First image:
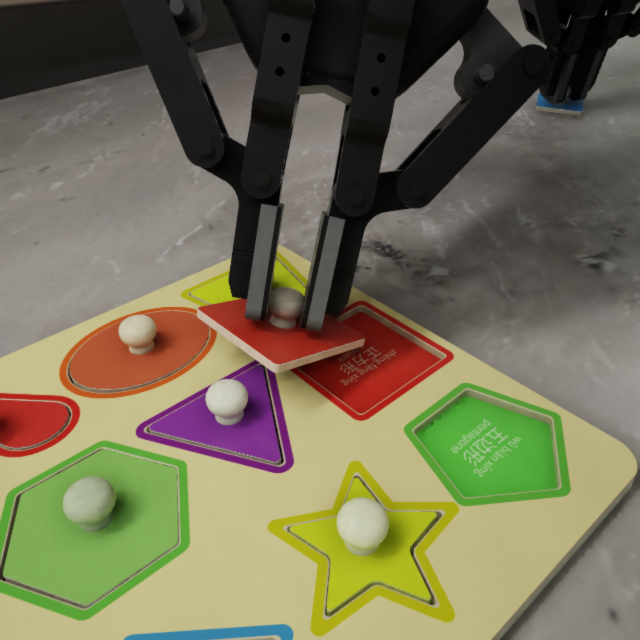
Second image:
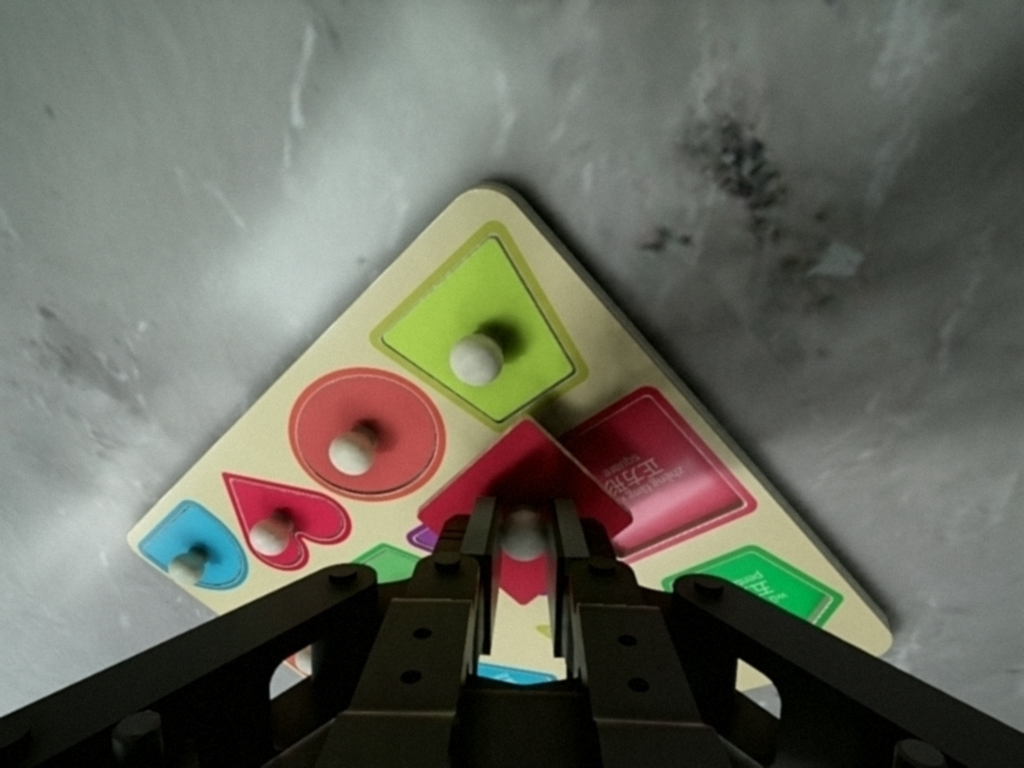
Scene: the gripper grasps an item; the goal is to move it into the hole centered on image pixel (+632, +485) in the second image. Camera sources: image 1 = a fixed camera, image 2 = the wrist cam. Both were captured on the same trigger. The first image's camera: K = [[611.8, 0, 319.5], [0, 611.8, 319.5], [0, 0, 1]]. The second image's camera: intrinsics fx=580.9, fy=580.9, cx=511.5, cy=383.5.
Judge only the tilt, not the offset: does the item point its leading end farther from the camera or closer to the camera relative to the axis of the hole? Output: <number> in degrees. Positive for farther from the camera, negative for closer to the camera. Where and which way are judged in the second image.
13
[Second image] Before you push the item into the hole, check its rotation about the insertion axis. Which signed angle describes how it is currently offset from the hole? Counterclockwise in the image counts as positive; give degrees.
+2°
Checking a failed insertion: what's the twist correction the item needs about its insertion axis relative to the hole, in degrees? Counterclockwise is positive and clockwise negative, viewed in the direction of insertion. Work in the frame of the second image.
-2°
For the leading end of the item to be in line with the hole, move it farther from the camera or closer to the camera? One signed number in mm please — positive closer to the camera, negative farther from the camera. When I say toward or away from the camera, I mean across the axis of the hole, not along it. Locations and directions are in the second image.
6.2
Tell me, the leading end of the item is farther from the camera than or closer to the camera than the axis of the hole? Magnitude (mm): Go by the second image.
farther, 6.2 mm
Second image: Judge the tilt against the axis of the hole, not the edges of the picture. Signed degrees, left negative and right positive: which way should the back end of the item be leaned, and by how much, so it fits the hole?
-10°
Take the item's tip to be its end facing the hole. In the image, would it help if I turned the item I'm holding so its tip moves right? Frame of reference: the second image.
Yes
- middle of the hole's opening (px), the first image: (361,353)
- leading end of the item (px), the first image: (281,330)
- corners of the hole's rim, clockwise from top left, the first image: (276,351), (361,304), (447,355), (360,415)
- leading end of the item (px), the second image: (524,511)
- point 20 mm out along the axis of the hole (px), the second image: (627,538)
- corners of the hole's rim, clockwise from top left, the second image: (524,467), (647,394), (748,505), (619,560)
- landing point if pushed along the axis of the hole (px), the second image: (534,480)
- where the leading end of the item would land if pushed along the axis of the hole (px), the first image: (283,359)
